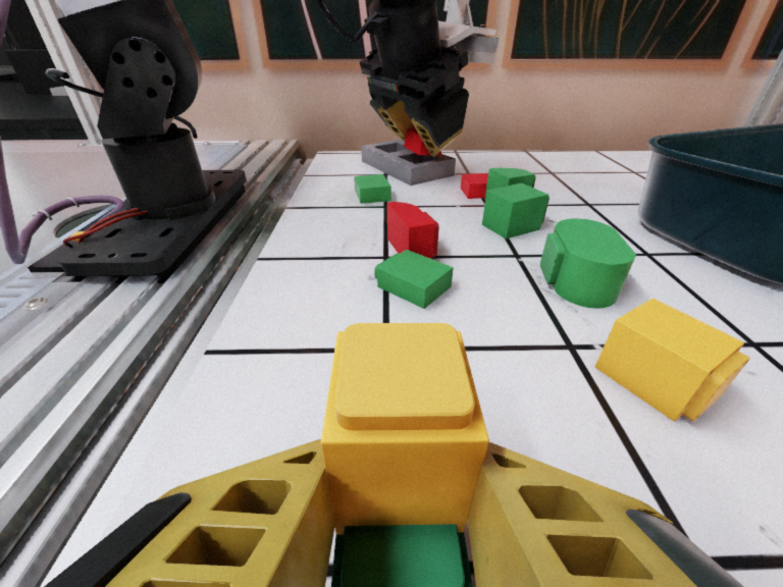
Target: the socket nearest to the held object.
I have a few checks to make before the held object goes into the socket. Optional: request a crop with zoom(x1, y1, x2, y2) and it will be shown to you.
zoom(370, 110, 480, 220)
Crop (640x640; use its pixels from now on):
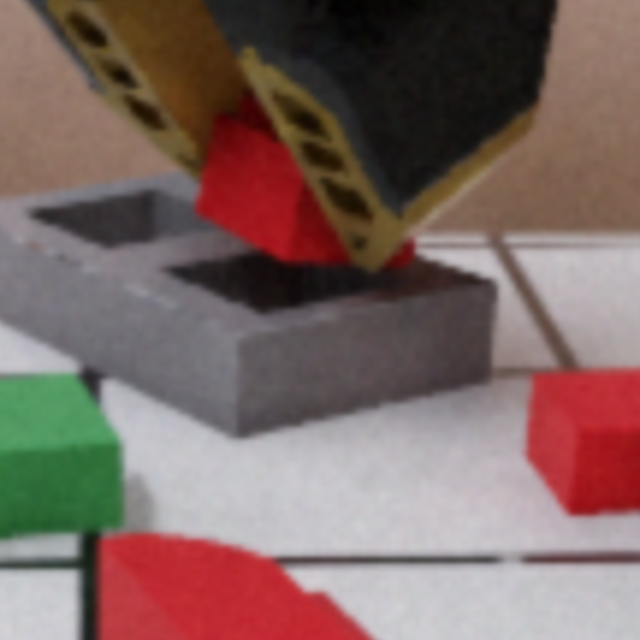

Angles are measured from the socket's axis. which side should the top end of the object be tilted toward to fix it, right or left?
left

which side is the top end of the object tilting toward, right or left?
right

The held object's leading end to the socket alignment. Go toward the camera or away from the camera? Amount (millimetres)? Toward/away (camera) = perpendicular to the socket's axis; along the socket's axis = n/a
Hard to tell from this view: somewhere between 9.0 mm toward and 9.0 mm away. I'd look again from closer, or from another side.

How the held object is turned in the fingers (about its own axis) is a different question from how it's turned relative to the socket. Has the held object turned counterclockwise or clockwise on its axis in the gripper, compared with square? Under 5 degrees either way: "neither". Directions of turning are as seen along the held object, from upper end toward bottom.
clockwise
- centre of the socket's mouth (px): [283, 276]
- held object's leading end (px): [302, 239]
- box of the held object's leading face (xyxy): [193, 212, 411, 265]
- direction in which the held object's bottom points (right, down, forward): [-0.18, 0.81, 0.56]
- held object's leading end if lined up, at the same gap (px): [284, 235]
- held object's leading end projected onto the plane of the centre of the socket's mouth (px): [300, 280]
